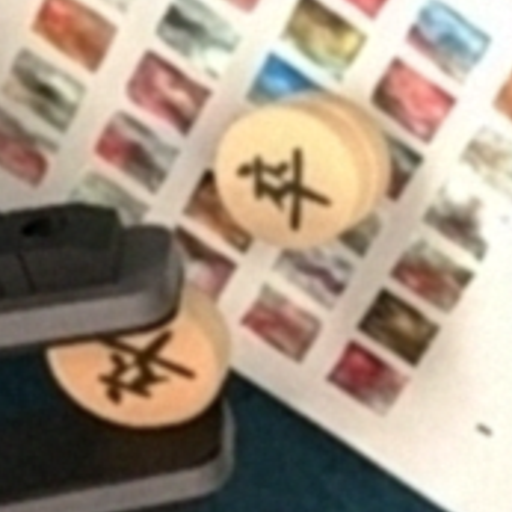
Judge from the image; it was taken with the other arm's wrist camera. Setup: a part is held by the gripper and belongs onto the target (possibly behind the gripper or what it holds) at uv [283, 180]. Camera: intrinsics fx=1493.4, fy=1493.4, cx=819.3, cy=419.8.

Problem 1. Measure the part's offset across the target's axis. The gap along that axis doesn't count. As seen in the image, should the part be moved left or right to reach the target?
Right
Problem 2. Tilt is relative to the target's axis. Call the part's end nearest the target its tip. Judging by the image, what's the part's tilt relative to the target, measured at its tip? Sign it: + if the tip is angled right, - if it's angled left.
-7°
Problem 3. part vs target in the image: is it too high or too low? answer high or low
low
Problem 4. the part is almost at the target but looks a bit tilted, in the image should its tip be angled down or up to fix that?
its tip should be angled down.
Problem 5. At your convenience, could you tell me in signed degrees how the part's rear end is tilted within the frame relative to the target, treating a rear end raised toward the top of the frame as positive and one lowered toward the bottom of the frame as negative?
-15°
